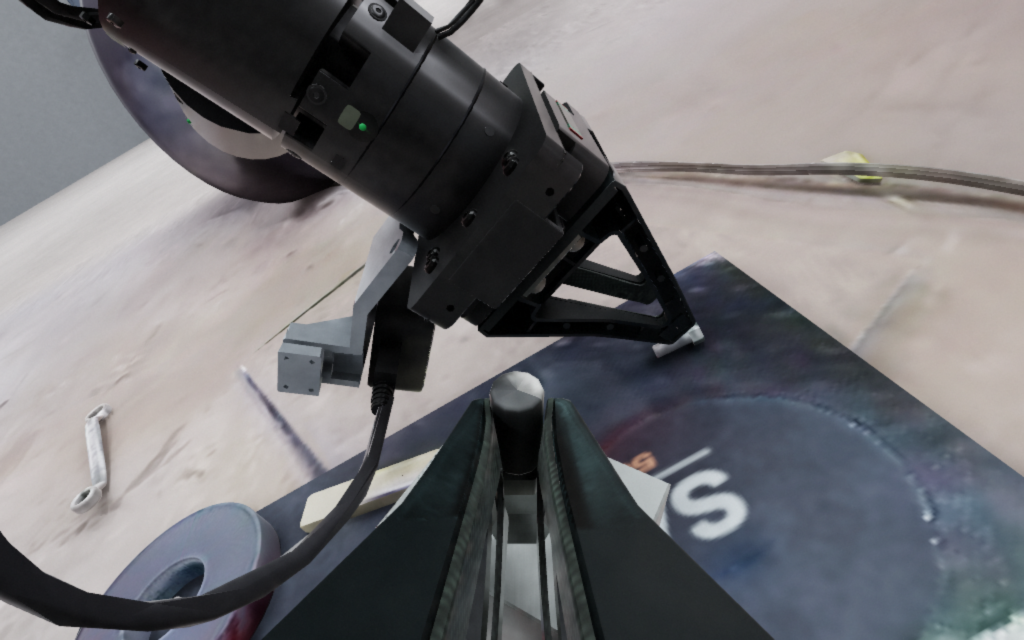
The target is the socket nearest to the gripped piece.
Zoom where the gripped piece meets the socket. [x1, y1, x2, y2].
[400, 370, 650, 620]
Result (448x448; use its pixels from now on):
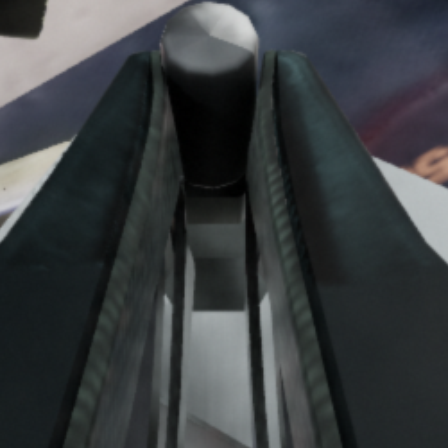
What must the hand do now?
It's lined up and straight, so guide it straight in.
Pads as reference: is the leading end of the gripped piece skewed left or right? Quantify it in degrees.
left, 1.5°
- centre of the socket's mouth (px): (214, 250)
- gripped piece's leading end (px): (211, 186)
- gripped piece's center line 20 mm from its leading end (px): (211, 63)
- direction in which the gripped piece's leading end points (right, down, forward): [0.00, 0.75, 0.66]
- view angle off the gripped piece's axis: 33.8°
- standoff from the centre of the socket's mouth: 15 mm
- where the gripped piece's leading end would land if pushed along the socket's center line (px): (213, 262)
